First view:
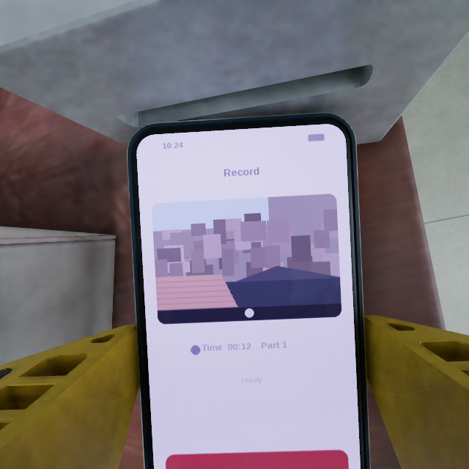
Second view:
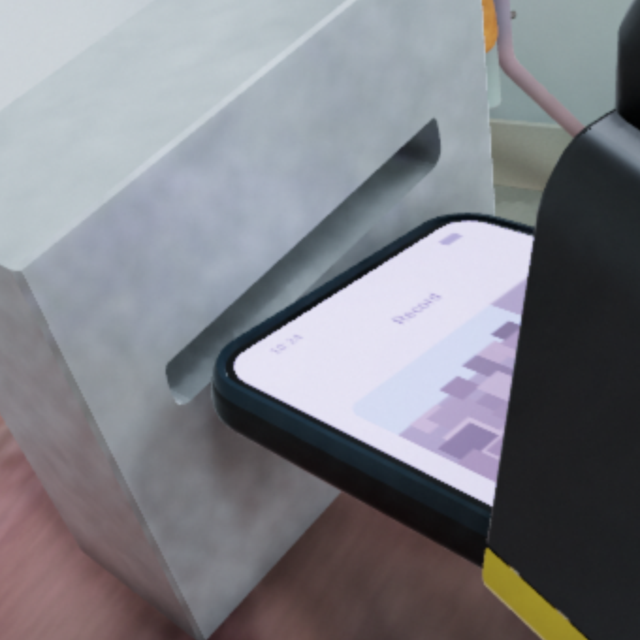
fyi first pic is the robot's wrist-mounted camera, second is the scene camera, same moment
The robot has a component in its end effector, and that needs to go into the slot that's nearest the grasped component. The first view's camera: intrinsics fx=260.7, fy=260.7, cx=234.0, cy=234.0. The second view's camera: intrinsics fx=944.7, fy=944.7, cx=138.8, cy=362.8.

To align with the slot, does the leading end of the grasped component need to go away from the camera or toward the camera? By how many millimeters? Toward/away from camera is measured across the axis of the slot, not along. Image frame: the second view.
toward, 6.9 mm
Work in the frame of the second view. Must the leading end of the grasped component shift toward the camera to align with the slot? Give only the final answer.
yes
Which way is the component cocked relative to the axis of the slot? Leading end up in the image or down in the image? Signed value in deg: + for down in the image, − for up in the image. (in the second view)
-0.4
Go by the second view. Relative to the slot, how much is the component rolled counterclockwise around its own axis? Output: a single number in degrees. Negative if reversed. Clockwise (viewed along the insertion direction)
-14.2
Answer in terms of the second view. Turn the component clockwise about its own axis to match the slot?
no
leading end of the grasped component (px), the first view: (239, 120)
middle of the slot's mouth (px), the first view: (232, 102)
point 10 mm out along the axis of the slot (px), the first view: (233, 134)
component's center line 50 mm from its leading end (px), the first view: (246, 267)
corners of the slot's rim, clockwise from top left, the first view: (114, 116), (376, 63), (366, 86), (134, 128)
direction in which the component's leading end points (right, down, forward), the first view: [-0.05, -1.00, -0.01]
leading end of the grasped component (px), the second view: (331, 295)
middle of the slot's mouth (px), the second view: (316, 253)
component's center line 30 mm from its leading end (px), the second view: (476, 351)
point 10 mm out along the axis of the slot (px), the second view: (361, 269)
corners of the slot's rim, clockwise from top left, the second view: (161, 368), (437, 113), (442, 160), (179, 411)
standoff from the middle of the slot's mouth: 1.9 mm
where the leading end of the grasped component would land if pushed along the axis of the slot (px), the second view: (323, 292)
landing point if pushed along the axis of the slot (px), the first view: (238, 114)
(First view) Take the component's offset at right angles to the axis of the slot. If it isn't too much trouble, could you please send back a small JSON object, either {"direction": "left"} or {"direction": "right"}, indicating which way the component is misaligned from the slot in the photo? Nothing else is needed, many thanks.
{"direction": "right"}
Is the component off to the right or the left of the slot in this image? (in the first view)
The right
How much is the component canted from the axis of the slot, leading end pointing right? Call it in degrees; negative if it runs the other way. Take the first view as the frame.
0.2
